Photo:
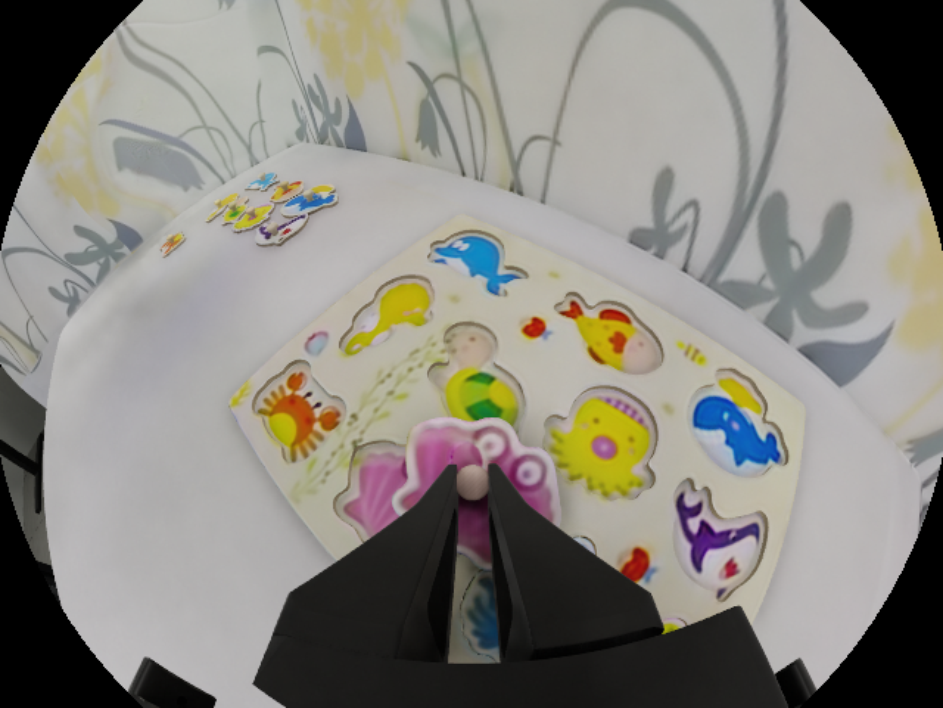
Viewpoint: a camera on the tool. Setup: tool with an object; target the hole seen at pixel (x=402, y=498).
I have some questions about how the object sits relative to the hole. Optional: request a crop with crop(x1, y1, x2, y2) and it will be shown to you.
crop(270, 198, 780, 708)
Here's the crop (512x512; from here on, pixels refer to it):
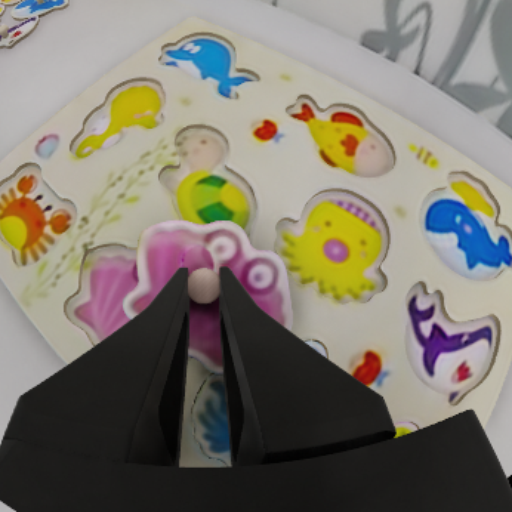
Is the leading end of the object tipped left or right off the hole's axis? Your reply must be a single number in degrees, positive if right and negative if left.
-3
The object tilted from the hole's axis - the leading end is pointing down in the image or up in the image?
up
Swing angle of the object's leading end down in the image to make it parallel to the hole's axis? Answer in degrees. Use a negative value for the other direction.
20
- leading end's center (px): (209, 291)
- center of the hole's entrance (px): (133, 301)
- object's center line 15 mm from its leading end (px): (210, 298)
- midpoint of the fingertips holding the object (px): (204, 280)
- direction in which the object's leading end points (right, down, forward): [-0.01, 0.26, 0.96]
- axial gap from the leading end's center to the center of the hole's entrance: 20 mm
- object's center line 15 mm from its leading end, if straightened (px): (208, 282)
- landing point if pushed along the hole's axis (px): (210, 301)
